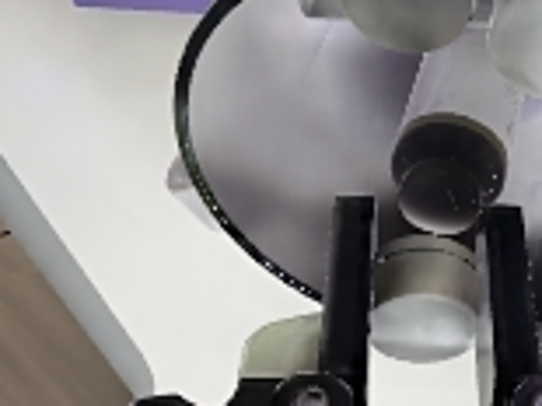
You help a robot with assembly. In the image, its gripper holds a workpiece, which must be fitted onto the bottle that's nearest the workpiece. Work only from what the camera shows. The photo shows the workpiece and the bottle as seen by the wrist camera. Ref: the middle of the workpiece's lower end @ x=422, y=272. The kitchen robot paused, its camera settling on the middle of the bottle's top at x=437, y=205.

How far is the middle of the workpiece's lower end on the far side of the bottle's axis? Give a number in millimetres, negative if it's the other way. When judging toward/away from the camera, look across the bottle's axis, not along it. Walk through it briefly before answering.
Leading end at x=422, y=272, bottle at x=437, y=205
Gap along the axis ≈ 16.1 mm
Pushed straight on, it lands at x=439, y=211
Its miss has a component of 5.1 px farther from the camera
Scale that way ≈ 3.49 px/mm
Offset = 5.1 / 3.49 = 1.5 mm
=> 1.5
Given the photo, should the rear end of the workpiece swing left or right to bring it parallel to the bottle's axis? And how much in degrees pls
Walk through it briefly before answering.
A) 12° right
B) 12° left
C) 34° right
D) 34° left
Leading end at x=422, y=272
10 mm back along its center line: x=422, y=315
If it were straight, that would be at x=411, y=313
The difference has a component of 11.9 px right
At about 5.6 px/mm, that's 11.9 / 5.6 = 2.1 mm
Its rear end leans asin(2.1 / 10) = 12° that way, so its leading end points left
=> B
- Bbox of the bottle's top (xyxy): [397, 175, 478, 234]
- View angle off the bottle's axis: 46°
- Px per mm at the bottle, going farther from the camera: 3.5
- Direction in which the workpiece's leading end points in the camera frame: [0.00, -0.73, 0.69]
